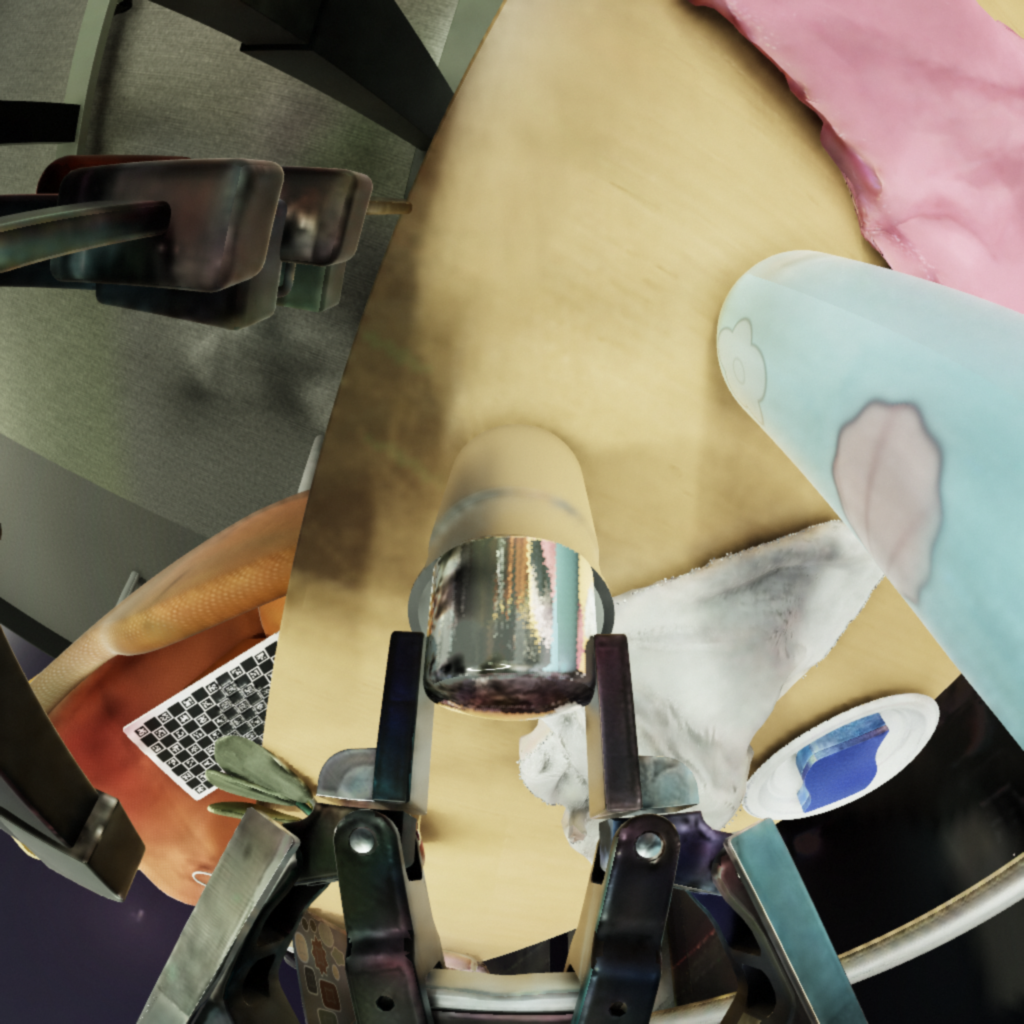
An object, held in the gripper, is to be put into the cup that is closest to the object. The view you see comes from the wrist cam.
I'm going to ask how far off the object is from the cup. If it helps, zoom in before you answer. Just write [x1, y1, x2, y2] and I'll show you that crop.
[280, 270, 790, 780]
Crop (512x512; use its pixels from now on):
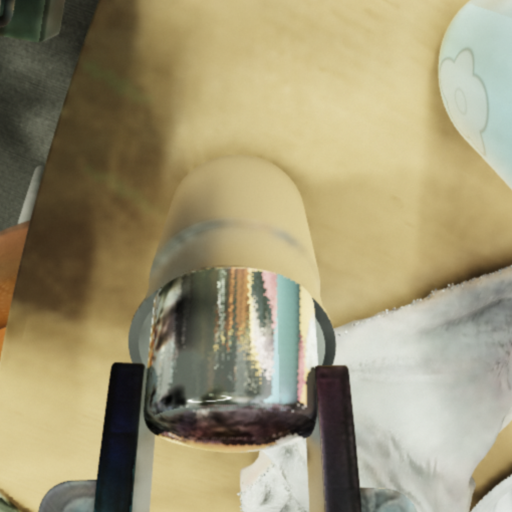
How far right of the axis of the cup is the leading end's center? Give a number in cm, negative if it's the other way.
0.0
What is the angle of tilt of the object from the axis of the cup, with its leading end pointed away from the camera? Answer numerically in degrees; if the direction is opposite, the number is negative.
-22.2
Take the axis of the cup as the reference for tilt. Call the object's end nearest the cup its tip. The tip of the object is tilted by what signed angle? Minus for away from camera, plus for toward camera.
+22.2°
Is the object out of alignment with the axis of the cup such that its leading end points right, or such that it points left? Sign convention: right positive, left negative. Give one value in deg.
-0.9
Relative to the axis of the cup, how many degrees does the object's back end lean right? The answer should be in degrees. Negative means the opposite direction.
0.9
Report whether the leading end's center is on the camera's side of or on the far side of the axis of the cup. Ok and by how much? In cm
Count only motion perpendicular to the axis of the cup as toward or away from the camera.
2.4 cm to the camera's side
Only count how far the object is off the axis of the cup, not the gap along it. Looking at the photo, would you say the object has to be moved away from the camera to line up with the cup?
Yes
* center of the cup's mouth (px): [231, 353]
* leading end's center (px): [233, 308]
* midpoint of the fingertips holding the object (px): [231, 378]
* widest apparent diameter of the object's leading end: 160 px
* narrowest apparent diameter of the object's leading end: 78 px
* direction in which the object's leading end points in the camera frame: [0.03, -0.81, 0.59]
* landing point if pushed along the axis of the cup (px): [234, 284]
